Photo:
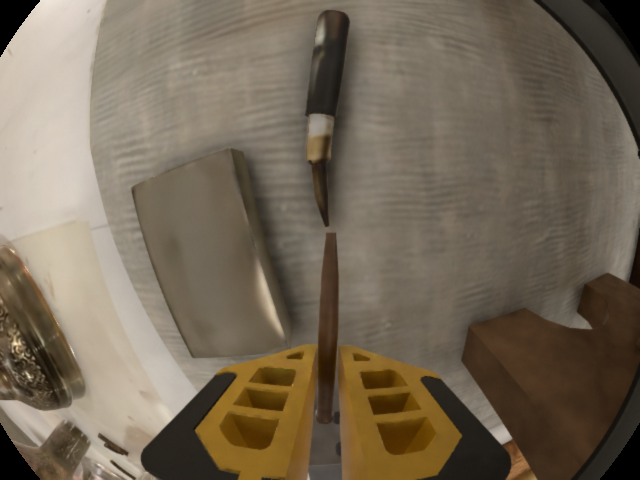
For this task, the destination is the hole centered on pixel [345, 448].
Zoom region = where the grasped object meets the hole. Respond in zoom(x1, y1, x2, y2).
zoom(270, 360, 380, 470)
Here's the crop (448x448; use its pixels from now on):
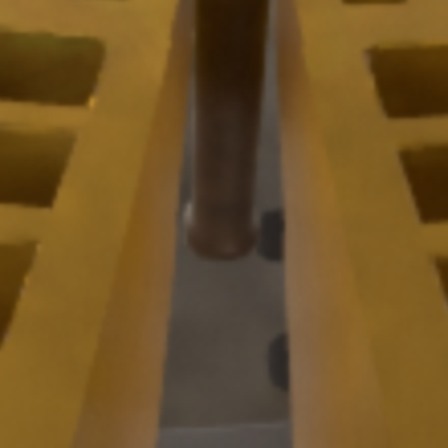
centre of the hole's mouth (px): [306, 361]
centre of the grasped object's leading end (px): [221, 237]
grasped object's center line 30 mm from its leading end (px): [229, 61]
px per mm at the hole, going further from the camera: 6.1
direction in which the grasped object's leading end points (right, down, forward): [-0.01, 0.96, 0.26]
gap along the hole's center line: 30 mm
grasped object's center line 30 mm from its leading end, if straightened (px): [208, 59]
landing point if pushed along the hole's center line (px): [230, 357]

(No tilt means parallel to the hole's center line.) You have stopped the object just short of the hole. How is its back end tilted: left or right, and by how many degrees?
Right, 4°

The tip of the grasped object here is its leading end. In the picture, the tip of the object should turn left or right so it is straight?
right

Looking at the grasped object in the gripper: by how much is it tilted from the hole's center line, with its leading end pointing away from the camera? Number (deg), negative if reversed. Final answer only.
0

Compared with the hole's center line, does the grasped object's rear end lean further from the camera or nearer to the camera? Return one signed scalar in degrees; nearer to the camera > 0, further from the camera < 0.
0
